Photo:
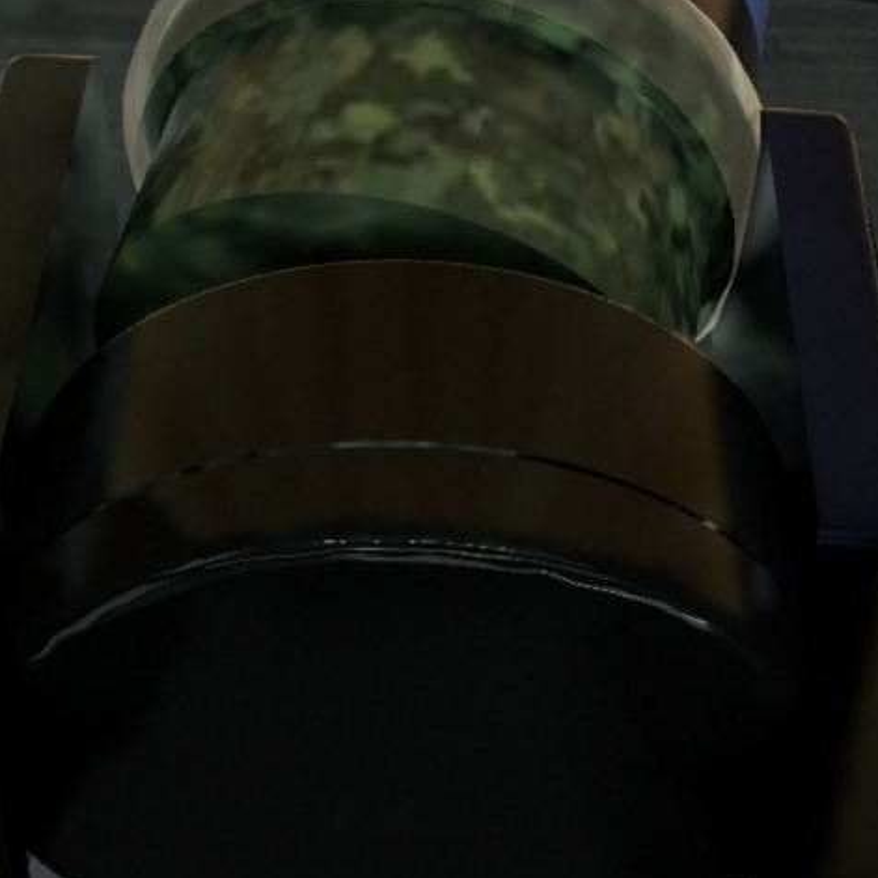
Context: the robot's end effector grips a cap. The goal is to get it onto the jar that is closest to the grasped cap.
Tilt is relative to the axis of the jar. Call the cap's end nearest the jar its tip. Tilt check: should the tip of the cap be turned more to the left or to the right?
right
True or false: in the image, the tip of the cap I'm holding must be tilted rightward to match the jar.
True
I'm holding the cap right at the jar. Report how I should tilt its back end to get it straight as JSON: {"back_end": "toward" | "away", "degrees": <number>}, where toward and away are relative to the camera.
{"back_end": "away", "degrees": 8}
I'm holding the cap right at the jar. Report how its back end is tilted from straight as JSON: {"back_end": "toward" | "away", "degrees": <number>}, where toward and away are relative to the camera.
{"back_end": "toward", "degrees": 8}
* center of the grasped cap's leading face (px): (403, 531)
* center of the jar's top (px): (382, 399)
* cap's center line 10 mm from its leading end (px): (400, 659)
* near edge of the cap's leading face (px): (468, 260)
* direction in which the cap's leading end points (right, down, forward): [0.02, -0.74, 0.68]
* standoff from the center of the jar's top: 9.8 mm
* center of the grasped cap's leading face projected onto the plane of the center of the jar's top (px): (433, 412)
